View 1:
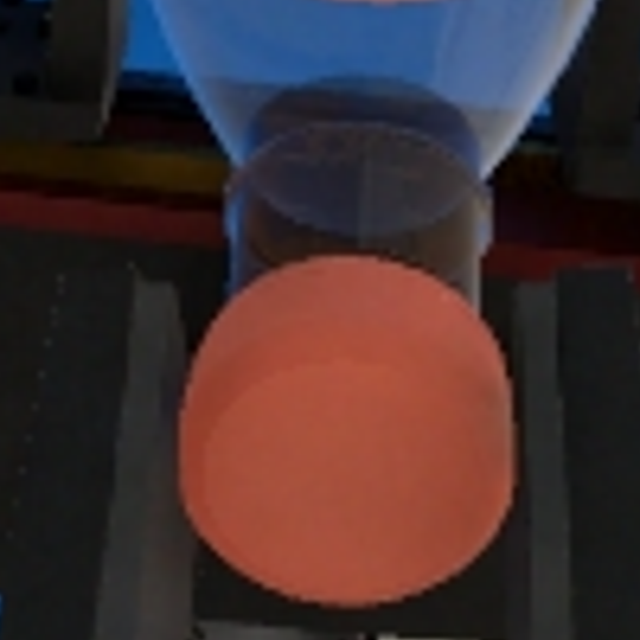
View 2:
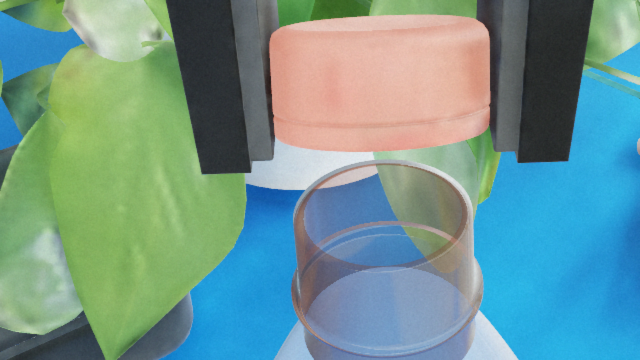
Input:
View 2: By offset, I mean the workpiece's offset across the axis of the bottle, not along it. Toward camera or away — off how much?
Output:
4.3 mm away from the camera.

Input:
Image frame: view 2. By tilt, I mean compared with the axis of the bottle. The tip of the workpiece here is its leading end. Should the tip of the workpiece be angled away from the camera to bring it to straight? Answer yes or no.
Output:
yes

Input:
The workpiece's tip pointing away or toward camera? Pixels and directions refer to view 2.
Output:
toward

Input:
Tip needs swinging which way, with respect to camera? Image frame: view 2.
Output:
Away from the camera.
